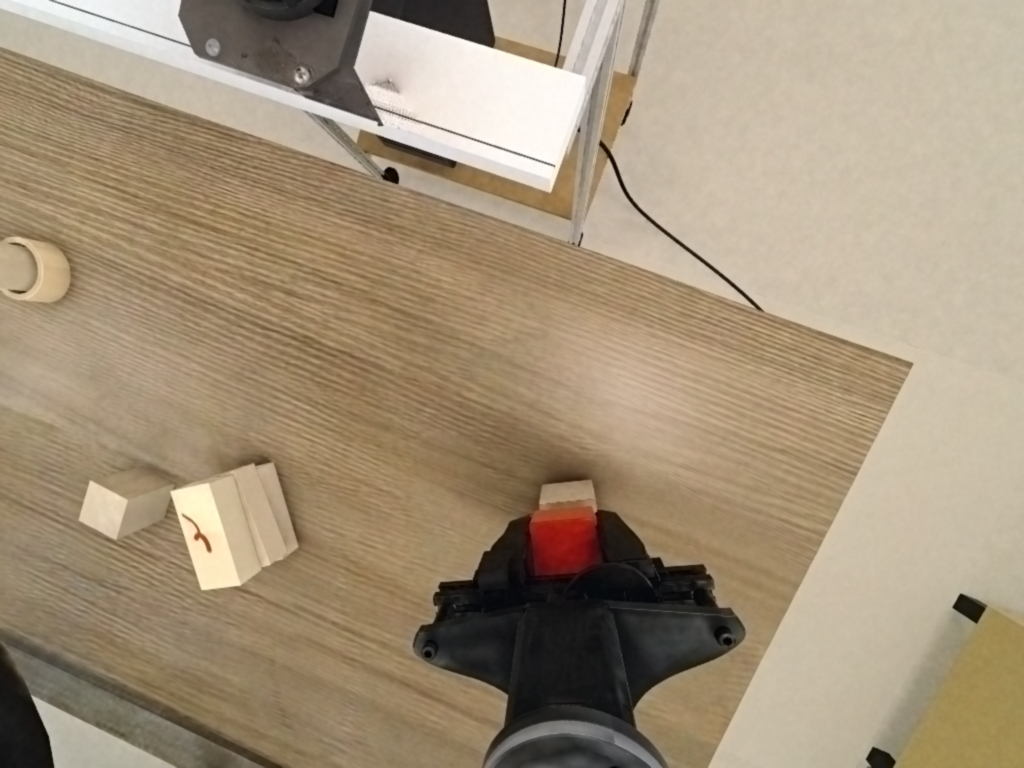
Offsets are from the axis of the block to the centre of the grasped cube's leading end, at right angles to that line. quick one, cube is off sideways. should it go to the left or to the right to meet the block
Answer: to the right
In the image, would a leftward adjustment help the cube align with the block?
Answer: No
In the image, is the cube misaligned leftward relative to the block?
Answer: Yes
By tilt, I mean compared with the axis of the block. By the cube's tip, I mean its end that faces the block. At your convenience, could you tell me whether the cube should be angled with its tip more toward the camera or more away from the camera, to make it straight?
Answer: Toward
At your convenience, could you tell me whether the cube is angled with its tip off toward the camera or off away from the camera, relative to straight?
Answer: Away
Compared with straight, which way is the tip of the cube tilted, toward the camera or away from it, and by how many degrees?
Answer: Away from the camera, 13.9°
